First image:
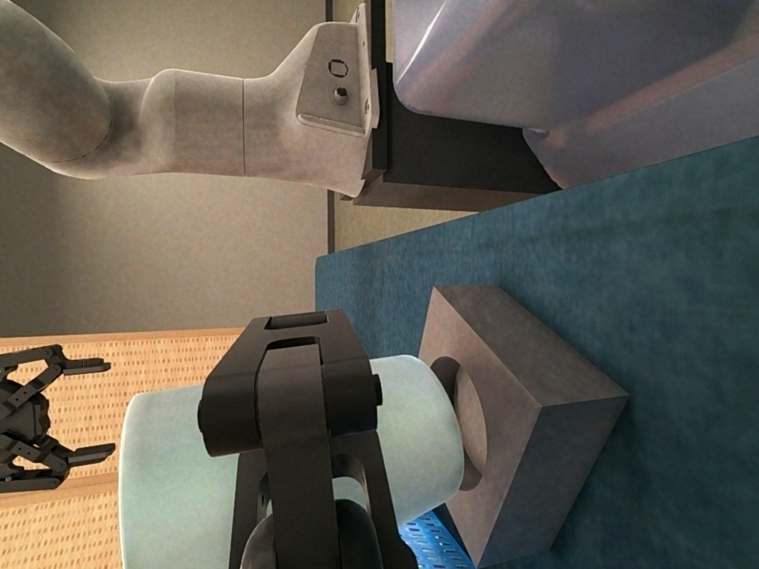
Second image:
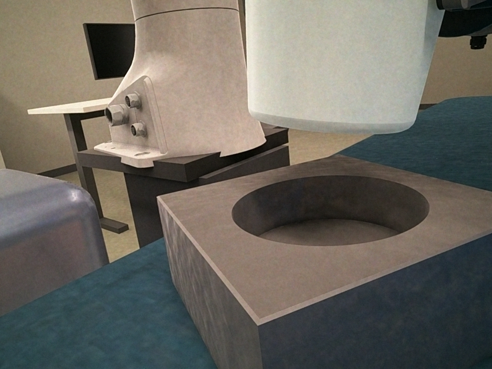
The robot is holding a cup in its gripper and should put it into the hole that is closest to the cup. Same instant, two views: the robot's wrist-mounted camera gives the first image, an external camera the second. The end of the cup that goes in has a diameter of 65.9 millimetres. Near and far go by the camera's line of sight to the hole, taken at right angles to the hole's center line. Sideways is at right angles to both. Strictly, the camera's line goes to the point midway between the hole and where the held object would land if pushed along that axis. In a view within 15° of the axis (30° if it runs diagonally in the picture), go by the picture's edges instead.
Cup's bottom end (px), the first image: x=425, y=422
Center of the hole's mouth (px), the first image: x=450, y=420
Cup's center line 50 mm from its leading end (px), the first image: x=318, y=456
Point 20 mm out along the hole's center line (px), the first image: x=415, y=425
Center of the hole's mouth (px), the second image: x=325, y=202
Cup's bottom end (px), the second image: x=327, y=122
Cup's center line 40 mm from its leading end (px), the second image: x=339, y=12
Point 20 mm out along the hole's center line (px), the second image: x=322, y=147
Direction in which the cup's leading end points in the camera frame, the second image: [-0.05, 0.95, 0.30]
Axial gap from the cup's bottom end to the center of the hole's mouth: 24.9 mm
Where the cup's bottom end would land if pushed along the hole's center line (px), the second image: x=330, y=181
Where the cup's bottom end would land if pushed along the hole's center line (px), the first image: x=473, y=416
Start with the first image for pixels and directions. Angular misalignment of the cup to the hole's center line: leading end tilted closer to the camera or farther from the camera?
Farther
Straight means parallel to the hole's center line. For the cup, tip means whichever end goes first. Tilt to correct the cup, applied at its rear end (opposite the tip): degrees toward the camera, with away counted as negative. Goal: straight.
-2°
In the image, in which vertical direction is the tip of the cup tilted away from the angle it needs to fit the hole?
Up
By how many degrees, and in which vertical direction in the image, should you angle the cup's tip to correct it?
9° down
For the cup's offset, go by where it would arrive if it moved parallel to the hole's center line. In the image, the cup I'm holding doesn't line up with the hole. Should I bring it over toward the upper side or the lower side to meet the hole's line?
lower
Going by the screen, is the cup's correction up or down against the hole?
The correction is down on the screen.
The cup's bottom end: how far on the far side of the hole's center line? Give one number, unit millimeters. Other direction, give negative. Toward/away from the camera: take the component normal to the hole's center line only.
-24.6
